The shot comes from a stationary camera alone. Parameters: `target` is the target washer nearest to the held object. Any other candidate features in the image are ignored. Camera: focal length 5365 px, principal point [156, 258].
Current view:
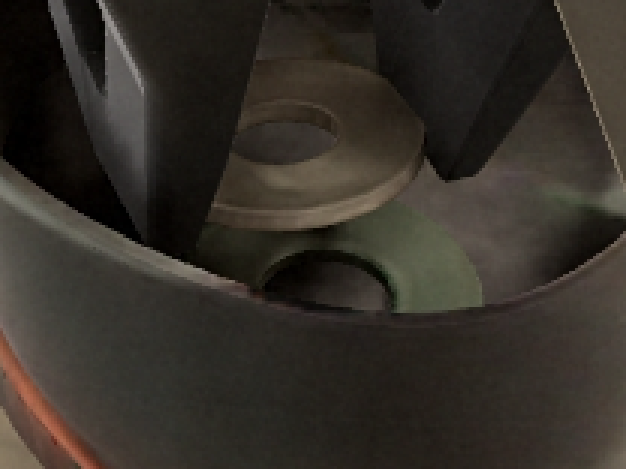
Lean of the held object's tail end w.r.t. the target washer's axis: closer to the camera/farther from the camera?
farther
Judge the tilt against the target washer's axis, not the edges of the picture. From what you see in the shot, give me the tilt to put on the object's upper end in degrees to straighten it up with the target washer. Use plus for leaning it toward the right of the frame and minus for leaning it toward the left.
4°
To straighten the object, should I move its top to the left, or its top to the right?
Top to the right
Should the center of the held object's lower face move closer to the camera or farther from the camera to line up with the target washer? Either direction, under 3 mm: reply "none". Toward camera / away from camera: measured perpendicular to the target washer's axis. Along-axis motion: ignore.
none
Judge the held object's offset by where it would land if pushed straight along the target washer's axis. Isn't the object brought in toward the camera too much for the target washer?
No
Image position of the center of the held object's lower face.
[282, 153]
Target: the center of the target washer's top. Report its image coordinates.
[324, 295]
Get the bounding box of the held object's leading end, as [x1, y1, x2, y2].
[138, 76, 427, 233]
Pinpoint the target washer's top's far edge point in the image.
[327, 185]
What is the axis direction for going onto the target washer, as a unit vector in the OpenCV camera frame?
[-0.01, 0.71, 0.70]
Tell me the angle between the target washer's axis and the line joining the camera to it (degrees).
45°
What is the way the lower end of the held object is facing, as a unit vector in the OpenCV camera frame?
[0.06, 0.83, 0.56]
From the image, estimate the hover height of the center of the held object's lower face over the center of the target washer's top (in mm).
14.9 mm
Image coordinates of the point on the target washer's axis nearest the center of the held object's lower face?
[329, 166]
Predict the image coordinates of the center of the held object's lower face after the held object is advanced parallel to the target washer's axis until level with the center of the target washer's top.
[278, 282]
